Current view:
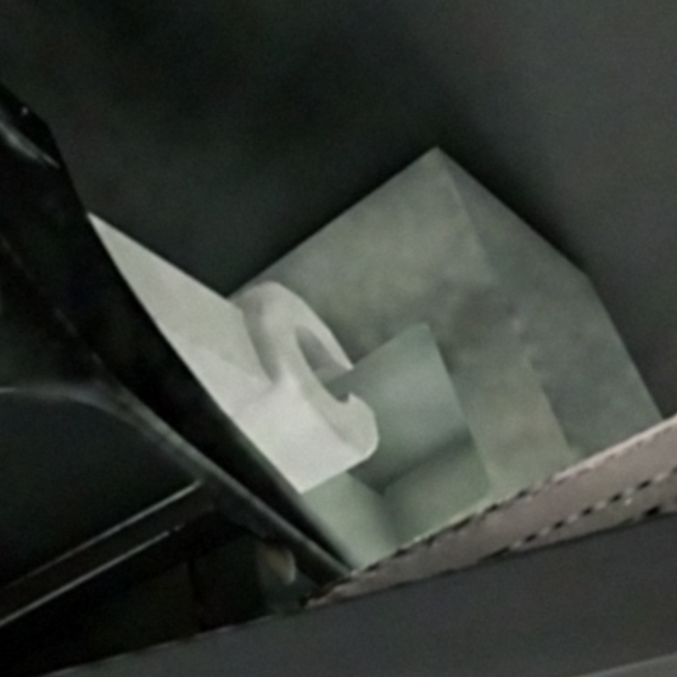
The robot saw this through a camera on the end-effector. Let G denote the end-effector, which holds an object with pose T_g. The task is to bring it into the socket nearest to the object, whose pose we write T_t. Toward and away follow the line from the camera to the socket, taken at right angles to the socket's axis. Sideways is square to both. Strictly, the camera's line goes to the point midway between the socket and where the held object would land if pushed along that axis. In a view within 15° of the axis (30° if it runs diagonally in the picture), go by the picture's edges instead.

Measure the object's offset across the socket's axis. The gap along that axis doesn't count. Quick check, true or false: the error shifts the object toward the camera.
False
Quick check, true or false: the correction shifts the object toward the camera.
True
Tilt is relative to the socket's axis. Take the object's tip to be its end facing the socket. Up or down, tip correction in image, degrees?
Down 3°
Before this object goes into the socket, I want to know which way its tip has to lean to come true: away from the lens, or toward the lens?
Toward the lens
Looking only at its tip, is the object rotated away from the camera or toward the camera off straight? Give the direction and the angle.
Away from the camera, 16°
